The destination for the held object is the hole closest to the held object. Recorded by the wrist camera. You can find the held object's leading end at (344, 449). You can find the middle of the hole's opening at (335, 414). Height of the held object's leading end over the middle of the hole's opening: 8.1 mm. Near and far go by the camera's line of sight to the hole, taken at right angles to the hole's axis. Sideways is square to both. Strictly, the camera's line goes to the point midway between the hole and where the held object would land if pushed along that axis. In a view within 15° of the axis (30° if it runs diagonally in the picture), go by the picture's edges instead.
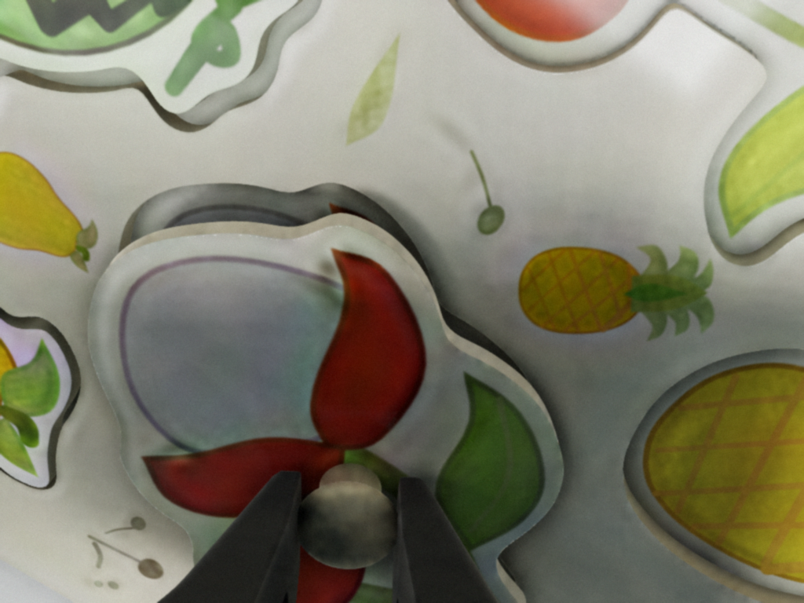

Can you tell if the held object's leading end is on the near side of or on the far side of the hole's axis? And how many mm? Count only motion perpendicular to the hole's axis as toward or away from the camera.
Near side, 1 mm
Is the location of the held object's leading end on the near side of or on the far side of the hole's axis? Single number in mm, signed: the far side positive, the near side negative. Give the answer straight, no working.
-1
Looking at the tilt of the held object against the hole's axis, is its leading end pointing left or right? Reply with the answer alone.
Left
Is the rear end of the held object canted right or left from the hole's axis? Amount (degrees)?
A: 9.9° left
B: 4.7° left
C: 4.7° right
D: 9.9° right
D
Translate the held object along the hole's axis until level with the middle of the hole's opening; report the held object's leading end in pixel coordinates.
(357, 415)
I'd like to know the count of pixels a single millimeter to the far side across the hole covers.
5.7
